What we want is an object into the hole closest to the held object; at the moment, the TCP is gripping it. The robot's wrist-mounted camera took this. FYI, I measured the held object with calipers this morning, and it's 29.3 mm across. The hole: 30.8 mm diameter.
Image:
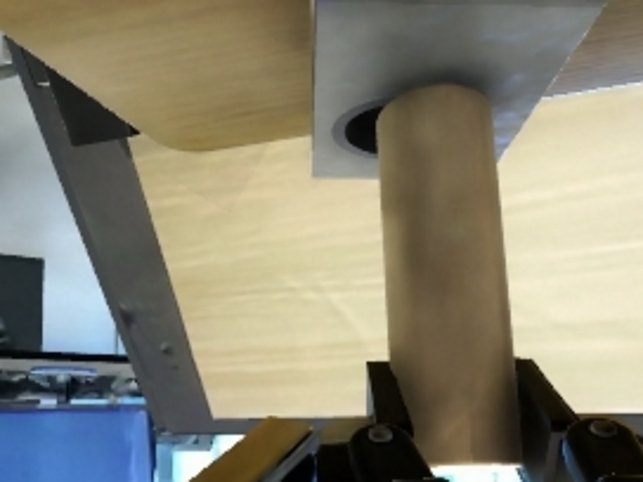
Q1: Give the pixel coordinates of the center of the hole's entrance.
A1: [400, 131]
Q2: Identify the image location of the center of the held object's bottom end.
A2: [433, 118]
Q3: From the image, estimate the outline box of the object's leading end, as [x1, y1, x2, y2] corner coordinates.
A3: [376, 81, 492, 150]
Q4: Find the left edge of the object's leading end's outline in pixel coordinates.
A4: [376, 125]
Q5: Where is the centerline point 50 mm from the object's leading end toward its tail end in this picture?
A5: [446, 305]
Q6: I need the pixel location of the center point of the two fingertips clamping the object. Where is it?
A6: [445, 394]
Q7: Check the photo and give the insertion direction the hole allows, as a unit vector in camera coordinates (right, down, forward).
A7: [-0.01, -1.00, 0.07]
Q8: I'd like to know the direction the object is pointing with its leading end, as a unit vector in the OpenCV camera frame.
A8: [-0.04, -0.98, 0.18]
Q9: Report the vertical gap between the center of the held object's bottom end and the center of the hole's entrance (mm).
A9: 3.1 mm
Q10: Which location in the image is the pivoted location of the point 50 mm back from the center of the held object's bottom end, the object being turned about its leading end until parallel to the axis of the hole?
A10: [436, 311]
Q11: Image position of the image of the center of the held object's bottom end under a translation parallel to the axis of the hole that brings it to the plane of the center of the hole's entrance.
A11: [433, 107]
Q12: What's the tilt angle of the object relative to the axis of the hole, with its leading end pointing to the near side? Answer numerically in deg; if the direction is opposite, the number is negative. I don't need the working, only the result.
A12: -6
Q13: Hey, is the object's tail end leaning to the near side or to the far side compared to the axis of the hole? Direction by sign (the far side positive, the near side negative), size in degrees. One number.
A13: -6
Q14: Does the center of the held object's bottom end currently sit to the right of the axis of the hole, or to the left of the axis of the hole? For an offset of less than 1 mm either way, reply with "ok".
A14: right
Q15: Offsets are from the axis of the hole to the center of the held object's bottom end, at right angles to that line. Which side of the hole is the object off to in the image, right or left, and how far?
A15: Right, 8.9 mm
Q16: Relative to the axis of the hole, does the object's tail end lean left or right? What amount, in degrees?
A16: right, 3°
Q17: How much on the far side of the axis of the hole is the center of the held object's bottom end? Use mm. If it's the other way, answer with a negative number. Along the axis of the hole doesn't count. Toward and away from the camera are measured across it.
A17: -12.2
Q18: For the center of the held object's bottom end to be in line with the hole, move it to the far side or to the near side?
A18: far side
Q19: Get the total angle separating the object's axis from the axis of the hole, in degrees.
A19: 7°
